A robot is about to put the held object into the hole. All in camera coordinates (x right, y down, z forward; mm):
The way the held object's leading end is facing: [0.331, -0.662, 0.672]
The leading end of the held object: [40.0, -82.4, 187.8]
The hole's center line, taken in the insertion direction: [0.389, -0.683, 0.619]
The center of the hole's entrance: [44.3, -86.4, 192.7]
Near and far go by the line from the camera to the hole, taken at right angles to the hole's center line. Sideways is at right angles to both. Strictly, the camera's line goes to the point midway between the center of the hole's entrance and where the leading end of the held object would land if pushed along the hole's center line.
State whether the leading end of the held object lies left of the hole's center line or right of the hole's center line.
left
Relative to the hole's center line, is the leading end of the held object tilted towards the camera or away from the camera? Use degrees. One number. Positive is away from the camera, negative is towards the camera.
4
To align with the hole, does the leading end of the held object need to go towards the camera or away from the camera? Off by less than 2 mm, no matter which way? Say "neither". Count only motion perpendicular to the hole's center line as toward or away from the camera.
neither
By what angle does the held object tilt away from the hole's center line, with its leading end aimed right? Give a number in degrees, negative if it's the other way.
-2
